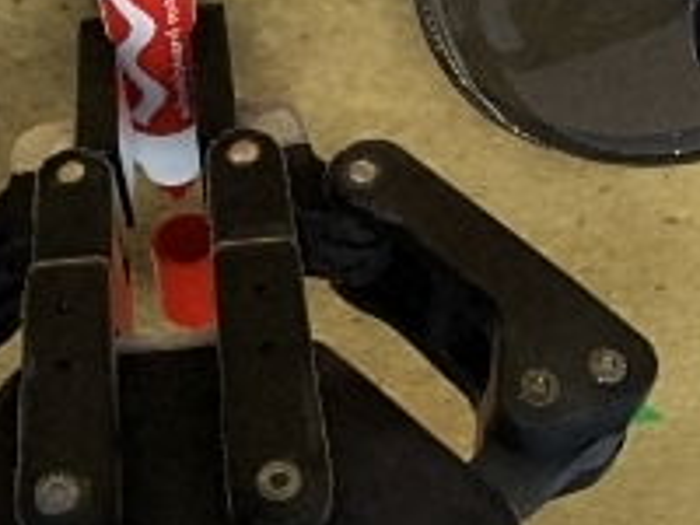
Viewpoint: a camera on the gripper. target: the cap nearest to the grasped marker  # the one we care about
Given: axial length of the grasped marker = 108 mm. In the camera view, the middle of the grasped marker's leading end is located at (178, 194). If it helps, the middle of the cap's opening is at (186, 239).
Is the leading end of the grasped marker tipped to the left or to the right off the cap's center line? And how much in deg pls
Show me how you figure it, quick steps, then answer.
Leading end at (178, 194)
30 mm back along its center line: (162, 95)
If it were straight, that would be at (161, 93)
The difference has a component of 0.8 px to the right
At about 5.05 px/mm, that's 0.8 / 5.05 = 0.2 mm
Its back end leans asin(0.2 / 30) = 0° that way
Answer: 0°
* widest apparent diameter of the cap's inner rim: 59 px
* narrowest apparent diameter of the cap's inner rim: 45 px
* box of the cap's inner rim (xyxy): [157, 217, 216, 262]
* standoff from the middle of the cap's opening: 12.5 mm
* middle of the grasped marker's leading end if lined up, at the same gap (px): (180, 203)
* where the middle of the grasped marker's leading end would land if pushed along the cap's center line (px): (184, 231)
